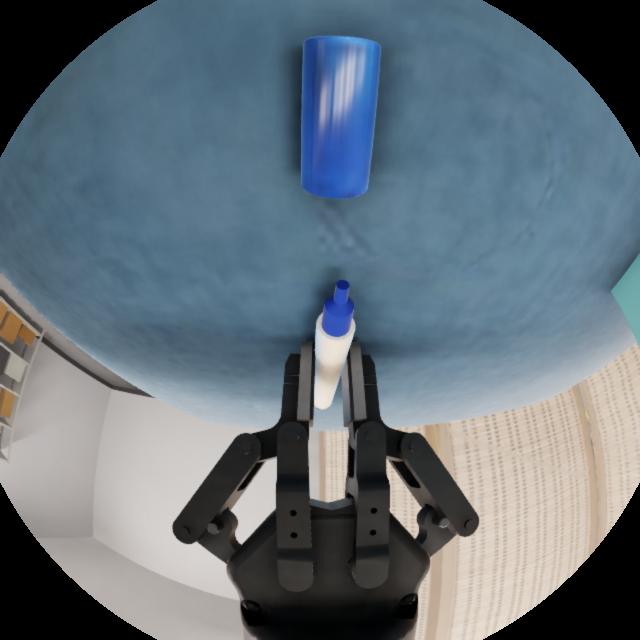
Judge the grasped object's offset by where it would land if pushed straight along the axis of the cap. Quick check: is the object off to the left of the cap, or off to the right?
It's off to the right.
